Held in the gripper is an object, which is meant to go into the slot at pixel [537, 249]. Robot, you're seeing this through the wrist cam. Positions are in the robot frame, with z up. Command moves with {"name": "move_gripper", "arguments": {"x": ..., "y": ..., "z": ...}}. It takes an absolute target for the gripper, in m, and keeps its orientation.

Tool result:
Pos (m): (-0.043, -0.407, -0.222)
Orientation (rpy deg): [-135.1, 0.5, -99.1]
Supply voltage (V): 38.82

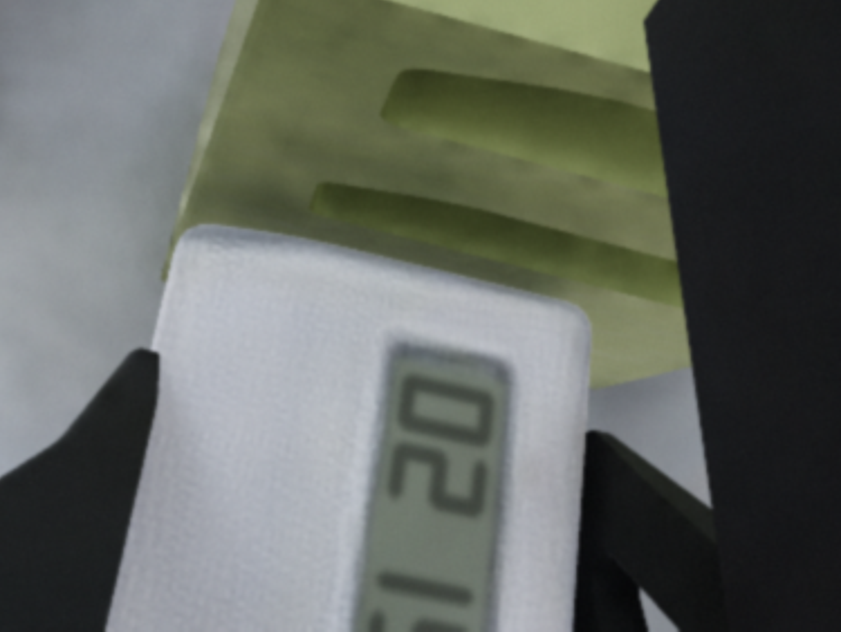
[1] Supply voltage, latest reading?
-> 38.82 V

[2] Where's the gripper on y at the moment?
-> -0.407 m

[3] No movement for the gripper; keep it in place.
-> {"name": "move_gripper", "arguments": {"x": -0.043, "y": -0.407, "z": -0.222}}
